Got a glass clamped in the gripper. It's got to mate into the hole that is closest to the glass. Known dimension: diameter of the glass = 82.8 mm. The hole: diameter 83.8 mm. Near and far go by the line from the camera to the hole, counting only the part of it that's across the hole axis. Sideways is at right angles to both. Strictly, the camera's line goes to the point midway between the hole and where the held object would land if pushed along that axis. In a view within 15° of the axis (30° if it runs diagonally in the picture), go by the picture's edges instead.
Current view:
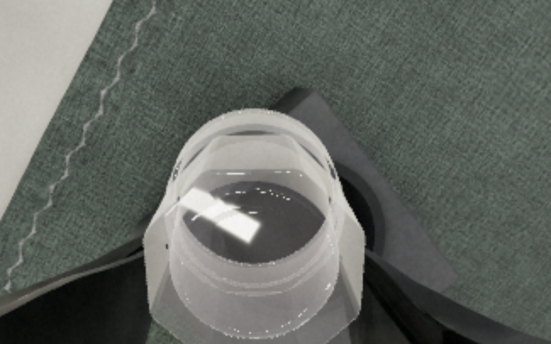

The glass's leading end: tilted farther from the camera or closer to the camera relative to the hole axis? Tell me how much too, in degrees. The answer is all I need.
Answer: 3 degrees farther
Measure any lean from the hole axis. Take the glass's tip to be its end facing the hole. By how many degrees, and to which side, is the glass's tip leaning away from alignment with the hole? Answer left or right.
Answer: 5 degrees, right
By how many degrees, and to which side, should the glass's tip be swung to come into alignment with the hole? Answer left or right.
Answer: 5 degrees, left
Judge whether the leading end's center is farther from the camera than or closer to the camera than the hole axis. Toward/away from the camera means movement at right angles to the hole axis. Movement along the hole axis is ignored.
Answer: closer
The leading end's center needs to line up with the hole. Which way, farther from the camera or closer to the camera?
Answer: farther
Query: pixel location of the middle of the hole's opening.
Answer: [299, 242]
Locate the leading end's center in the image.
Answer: [253, 192]
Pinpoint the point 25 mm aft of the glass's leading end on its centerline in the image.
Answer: [253, 207]
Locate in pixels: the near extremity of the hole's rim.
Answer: [269, 174]
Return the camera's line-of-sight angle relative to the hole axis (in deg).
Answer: 26
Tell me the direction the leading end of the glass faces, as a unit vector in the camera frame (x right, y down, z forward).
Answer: [0.02, -0.26, 0.97]
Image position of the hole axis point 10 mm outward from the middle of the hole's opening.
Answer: [303, 250]
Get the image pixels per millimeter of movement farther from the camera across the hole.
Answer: 1.7
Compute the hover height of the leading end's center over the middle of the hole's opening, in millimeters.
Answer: 5
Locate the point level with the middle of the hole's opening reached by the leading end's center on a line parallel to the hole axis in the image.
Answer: [252, 189]
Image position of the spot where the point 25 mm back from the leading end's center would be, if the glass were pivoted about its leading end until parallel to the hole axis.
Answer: [259, 207]
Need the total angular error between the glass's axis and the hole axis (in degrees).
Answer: 5
